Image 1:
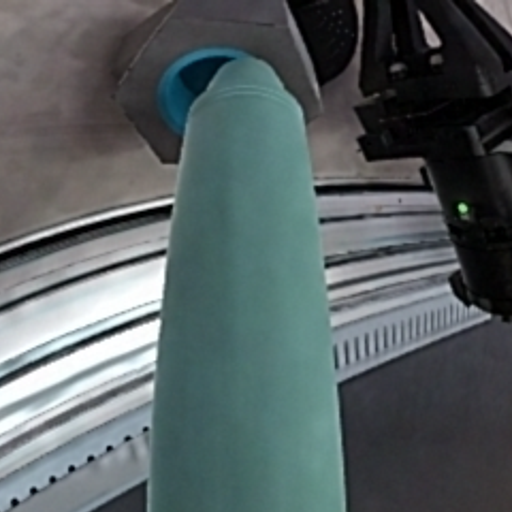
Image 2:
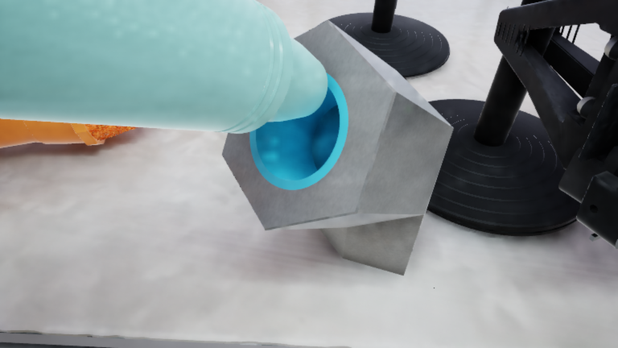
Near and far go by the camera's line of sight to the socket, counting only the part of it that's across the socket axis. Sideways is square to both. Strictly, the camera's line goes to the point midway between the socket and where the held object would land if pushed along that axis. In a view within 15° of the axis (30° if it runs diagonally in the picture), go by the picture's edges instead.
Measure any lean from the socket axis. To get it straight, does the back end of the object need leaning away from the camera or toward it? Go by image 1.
Toward the camera
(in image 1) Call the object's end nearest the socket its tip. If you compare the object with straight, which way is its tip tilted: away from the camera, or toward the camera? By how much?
Toward the camera, 7 degrees
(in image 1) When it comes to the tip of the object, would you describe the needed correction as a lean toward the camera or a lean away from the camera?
Away
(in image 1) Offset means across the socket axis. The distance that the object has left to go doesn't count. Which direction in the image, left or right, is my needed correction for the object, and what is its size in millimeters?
Left, 7 mm
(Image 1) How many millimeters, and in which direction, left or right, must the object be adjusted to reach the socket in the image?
7 mm, left
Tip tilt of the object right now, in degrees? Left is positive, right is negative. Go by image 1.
+2°
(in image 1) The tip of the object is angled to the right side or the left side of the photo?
It is angled to the left side.
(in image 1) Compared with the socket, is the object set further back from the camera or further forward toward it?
Further forward
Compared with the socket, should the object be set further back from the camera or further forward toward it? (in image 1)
Further back
